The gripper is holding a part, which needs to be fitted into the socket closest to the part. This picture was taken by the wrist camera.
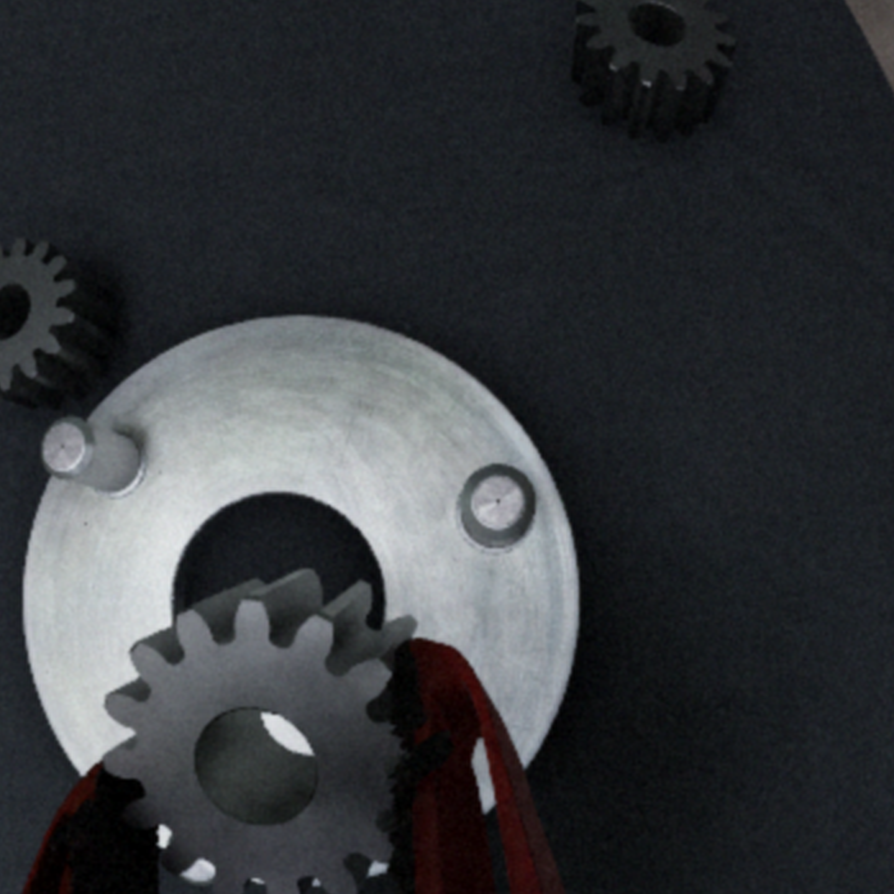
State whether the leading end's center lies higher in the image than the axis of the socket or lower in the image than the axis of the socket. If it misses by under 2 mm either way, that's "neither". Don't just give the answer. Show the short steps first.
Leading end at x=308, y=707, socket at x=273, y=603
Gap along the axis ≈ 55.1 mm
Pushed straight in, it lands at x=364, y=667
Its miss has a component of 63.5 px down in the image
Scale that way ≈ 4.41 px/mm
Offset = 63.5 / 4.41 = 14.4 mm
So: lower

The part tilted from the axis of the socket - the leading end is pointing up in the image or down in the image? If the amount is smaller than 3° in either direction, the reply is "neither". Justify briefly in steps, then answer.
Leading end at x=308, y=707
20 mm back along its center line: x=267, y=753
If it were straight, that would be at x=272, y=732
The difference has a component of 21.8 px down in the image
At about 7.64 px/mm, that's 21.8 / 7.64 = 2.9 mm
Its back end leans asin(2.9 / 20) = 8° that way, so its leading end points up in the image
So: up
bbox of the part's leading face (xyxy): [179, 569, 448, 830]
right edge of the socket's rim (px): x=385, y=602
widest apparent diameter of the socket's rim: 220 px
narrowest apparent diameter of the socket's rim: 212 px
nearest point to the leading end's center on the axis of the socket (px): x=179, y=611
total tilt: 8°
